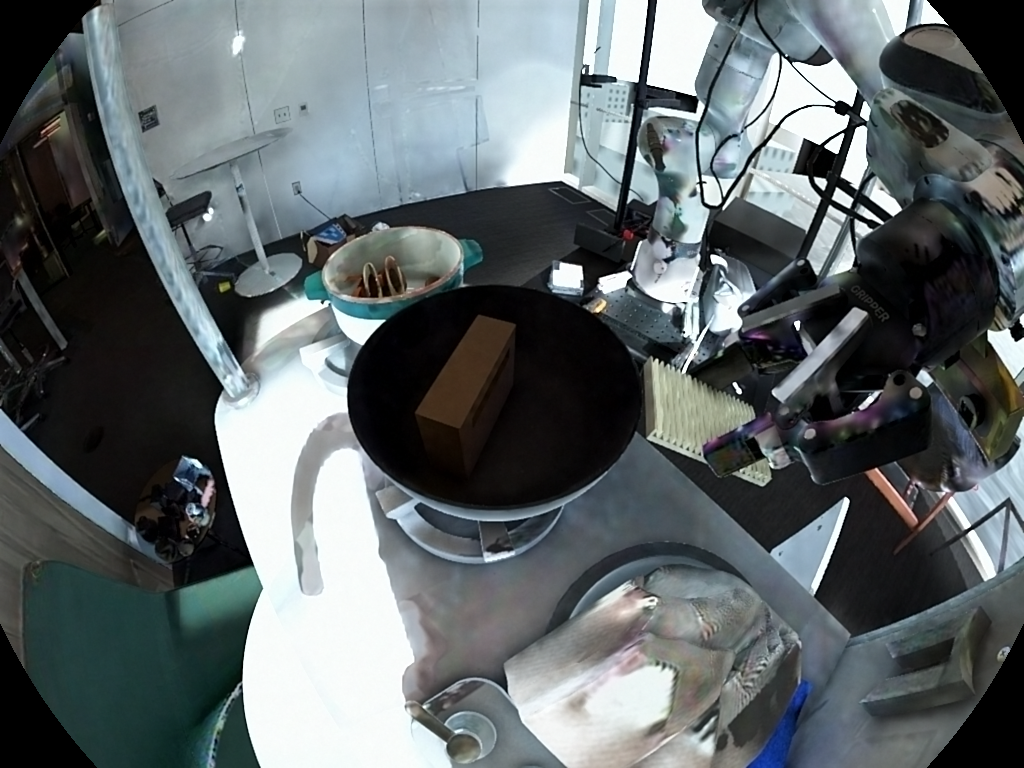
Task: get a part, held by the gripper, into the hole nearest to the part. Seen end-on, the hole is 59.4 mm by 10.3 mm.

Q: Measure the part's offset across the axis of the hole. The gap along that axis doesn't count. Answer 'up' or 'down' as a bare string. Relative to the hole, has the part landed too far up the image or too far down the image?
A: up
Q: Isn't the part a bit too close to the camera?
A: Yes
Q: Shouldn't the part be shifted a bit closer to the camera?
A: No
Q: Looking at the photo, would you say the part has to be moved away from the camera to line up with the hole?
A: Yes
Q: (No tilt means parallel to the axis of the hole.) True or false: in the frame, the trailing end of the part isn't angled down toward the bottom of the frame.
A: False
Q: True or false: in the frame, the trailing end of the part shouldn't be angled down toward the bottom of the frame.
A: True
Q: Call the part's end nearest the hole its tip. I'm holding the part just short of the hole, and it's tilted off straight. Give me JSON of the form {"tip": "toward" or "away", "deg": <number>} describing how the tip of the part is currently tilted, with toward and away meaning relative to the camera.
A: {"tip": "toward", "deg": 13}
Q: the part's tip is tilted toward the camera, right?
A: yes
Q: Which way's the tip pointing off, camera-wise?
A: Toward the camera.
